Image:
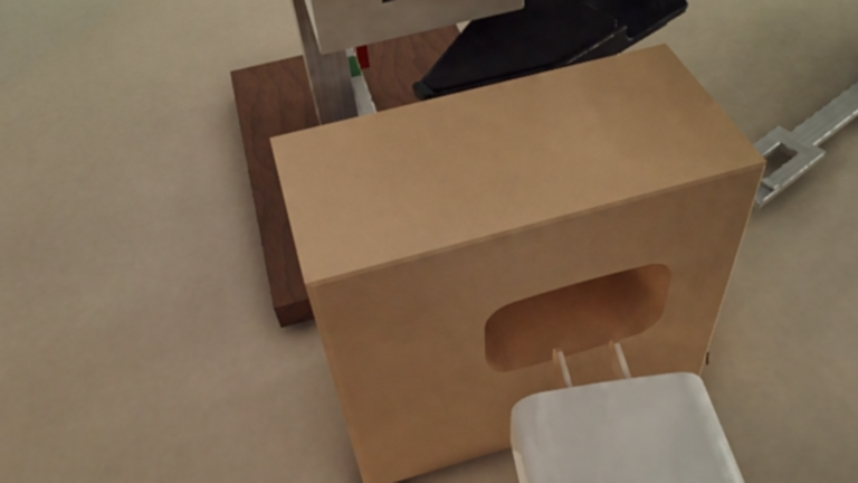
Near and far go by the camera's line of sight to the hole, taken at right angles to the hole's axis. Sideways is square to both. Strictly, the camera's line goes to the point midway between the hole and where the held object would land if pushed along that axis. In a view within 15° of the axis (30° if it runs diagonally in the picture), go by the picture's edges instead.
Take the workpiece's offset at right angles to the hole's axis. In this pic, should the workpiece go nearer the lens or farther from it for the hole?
Nearer
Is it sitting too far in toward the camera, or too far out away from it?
Too far out away from it
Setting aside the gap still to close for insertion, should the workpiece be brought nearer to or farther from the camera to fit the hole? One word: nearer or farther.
nearer
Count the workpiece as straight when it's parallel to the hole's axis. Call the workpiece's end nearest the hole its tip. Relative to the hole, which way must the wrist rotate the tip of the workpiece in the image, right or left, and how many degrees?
Left, 8 degrees
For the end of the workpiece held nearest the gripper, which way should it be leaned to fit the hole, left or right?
right
